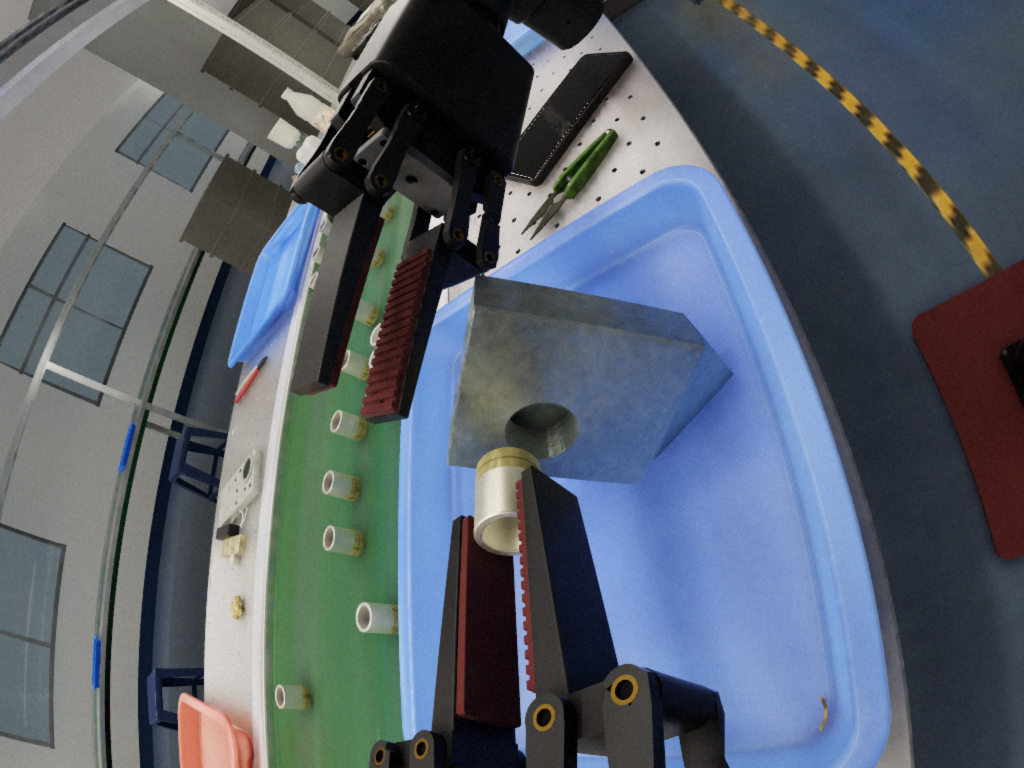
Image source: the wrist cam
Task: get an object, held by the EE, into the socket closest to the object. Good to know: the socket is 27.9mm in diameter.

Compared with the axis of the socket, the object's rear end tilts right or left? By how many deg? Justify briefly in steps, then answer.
Leading end at (508, 470)
30 mm back along its center line: (510, 535)
If it were straight, that would be at (511, 536)
The difference has a component of 1.4 px left
At about 3.13 px/mm, that's 1.4 / 3.13 = 0.4 mm
Its rear end leans asin(0.4 / 30) = 1° that way, so its leading end points right
Answer: left, 1 degree

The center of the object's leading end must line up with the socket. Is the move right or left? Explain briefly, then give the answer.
Leading end at (508, 470), socket at (541, 432)
Gap along the axis ≈ 13.3 mm
Pushed straight in, it lands at (506, 446)
Its miss has a component of 36.0 px left
Scale that way ≈ 2.64 px/mm
Offset = 36.0 / 2.64 = 13.6 mm
Answer: right

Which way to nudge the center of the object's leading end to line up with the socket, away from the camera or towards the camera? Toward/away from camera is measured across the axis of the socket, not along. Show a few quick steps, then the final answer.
Leading end at (508, 470), socket at (541, 432)
Gap along the axis ≈ 13.3 mm
Pushed straight in, it lands at (506, 446)
Its miss has a component of 10.6 px away from the camera
Scale that way ≈ 1.97 px/mm
Offset = 10.6 / 1.97 = 5.4 mm
Answer: towards

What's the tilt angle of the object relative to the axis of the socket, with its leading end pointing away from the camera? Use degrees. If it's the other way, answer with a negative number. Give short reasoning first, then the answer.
If it were straight, the object would be seen about 45° from end-on
It's seen about 44° from end-on
Its rear end leans 45 - 44 = 1° towards the camera, so its leading end points away from the camera
Answer: +1
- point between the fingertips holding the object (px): (514, 518)
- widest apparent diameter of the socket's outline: 74 px
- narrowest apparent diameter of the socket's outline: 56 px
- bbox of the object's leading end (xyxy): [476, 446, 540, 492]
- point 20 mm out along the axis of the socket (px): (546, 469)
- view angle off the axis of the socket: 41 degrees
